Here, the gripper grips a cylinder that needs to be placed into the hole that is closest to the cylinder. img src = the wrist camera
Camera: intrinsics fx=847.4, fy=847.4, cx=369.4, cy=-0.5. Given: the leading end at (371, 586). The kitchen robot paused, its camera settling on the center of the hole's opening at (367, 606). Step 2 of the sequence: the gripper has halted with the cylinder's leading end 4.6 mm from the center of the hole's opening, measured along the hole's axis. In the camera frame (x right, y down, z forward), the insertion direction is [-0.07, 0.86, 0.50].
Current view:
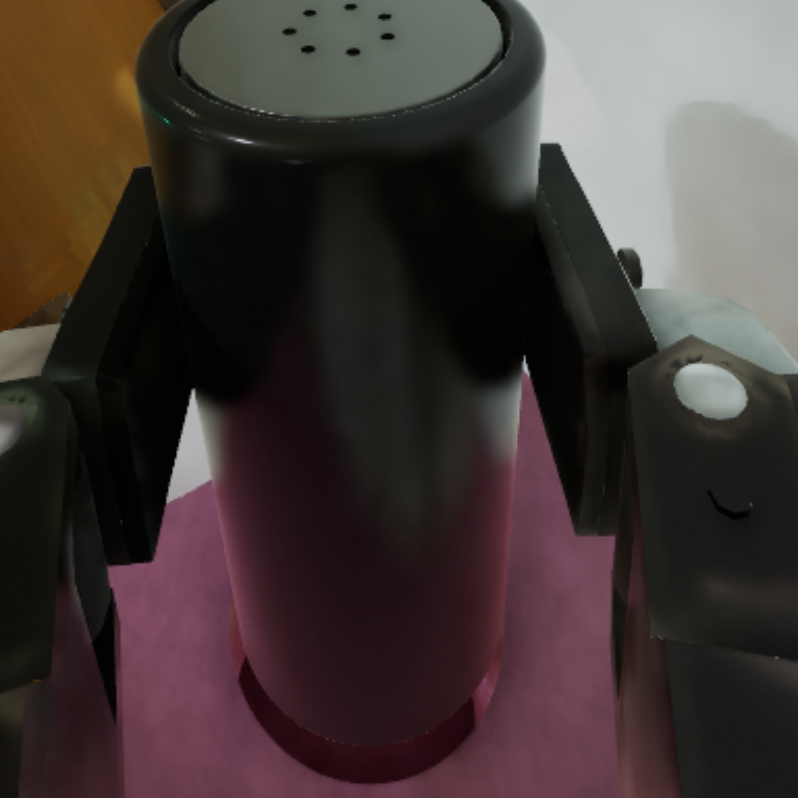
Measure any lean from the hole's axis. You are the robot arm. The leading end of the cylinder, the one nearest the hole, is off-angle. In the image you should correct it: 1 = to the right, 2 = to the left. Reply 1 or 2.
2

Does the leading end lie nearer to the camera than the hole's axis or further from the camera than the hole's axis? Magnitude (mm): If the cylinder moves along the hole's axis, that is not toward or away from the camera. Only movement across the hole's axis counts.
further, 0.6 mm

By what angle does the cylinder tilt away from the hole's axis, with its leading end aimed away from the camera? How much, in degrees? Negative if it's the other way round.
-4.0

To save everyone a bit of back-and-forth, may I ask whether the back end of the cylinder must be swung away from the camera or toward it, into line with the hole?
Toward

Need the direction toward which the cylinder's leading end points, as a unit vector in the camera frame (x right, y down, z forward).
[0.03, 0.90, 0.42]

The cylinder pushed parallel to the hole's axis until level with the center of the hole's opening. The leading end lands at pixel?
(369, 602)

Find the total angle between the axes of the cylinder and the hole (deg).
7.5°
